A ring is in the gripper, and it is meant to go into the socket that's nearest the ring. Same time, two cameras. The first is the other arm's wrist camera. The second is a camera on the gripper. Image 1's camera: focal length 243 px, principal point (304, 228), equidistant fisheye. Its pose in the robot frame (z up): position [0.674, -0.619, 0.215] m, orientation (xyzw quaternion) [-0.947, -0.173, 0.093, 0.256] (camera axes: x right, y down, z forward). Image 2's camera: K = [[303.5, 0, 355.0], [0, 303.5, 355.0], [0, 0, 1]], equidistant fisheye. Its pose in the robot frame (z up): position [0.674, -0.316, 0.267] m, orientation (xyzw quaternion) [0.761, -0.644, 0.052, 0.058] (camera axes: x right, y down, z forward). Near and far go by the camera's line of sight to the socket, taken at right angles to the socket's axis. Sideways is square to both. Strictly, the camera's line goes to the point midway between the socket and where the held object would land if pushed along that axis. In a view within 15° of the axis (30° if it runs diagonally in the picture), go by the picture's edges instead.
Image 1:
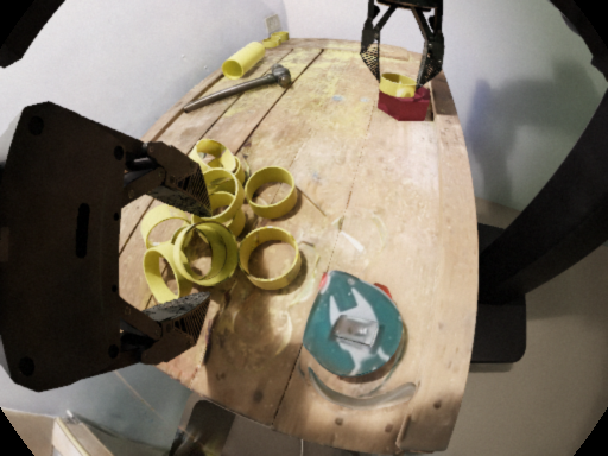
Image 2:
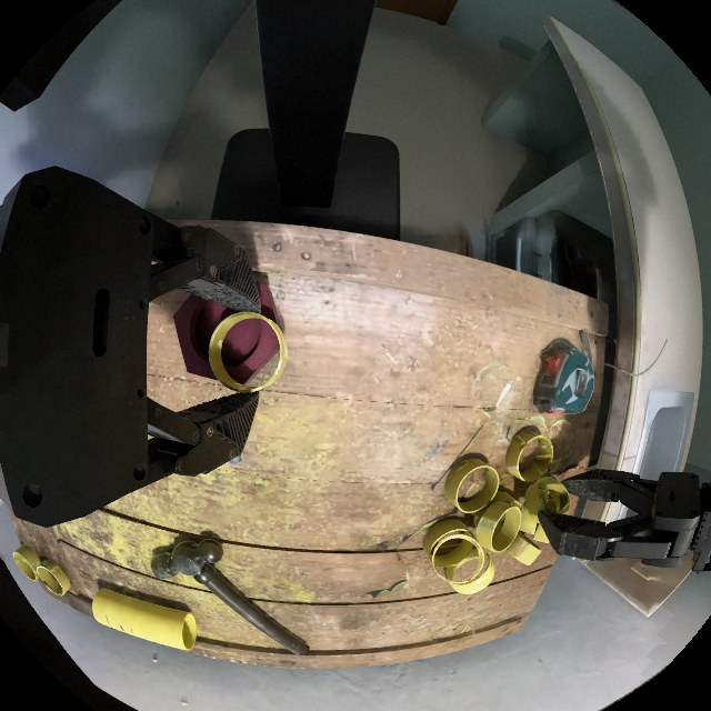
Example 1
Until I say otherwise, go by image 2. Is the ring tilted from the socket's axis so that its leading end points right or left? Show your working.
Leading end at (252, 352)
20 mm back along its center line: (244, 352)
If it were straight, that would be at (246, 352)
The difference has a component of 2.3 px left
At about 1.51 px/mm, that's 2.3 / 1.51 = 1.5 mm
Its tail end leans asin(1.5 / 20) = 4° that way, so its leading end points right
Final answer: Right
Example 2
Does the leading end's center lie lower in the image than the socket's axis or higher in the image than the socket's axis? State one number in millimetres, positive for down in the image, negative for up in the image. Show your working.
Leading end at (252, 352), socket at (224, 328)
Gap along the axis ≈ 4.5 mm
Pushed straight in, it lands at (253, 352)
Its miss has a component of 24.2 px down in the image
Scale that way ≈ 1.4 px/mm
Offset = 24.2 / 1.4 = 17.3 mm
Final answer: 17.3
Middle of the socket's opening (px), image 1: (406, 89)
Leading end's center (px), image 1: (396, 91)
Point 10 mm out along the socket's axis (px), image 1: (407, 83)
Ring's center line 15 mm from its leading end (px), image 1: (398, 81)
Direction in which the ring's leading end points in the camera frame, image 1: [0.05, 0.57, 0.82]
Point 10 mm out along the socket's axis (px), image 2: (220, 327)
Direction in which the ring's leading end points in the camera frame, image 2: [-0.08, 0.00, 1.00]
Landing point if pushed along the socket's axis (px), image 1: (396, 93)
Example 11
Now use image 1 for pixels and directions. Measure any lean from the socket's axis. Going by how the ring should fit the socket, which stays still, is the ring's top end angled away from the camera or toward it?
The top end is angled 4 degrees away from the camera.
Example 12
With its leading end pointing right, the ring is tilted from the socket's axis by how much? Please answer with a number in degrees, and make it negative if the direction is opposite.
0
